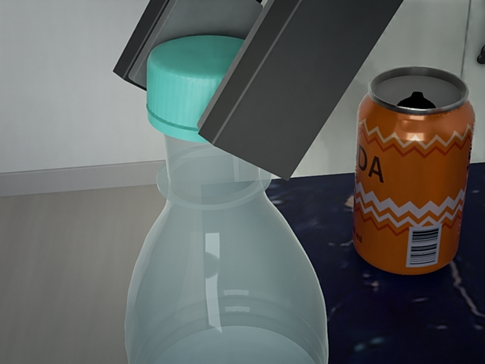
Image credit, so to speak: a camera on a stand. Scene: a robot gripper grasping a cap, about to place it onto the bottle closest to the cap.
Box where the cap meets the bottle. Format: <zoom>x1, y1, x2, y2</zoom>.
<zoom>80, 0, 300, 220</zoom>
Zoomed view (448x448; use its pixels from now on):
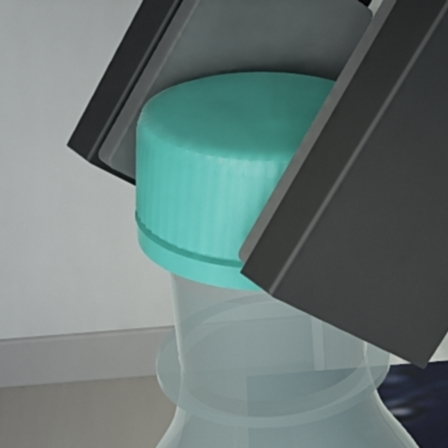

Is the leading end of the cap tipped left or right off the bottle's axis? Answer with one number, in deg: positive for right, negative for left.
-5

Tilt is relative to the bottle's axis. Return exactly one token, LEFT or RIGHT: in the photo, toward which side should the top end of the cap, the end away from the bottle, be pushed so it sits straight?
LEFT

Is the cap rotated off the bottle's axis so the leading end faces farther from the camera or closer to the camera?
Closer

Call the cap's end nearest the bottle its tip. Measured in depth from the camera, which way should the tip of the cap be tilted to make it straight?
Away from the camera

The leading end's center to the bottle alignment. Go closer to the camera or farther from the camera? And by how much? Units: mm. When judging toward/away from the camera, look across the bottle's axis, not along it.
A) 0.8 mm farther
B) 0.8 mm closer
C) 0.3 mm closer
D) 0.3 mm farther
B

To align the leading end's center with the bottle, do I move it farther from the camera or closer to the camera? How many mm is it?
Closer, 0.8 mm

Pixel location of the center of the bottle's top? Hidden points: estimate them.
[272, 348]

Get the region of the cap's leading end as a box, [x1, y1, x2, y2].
[137, 183, 393, 291]

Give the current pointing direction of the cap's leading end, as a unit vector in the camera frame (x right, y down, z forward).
[-0.03, 0.87, 0.50]

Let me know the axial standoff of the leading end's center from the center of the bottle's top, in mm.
17.2 mm

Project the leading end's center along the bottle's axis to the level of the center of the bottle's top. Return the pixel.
[274, 345]
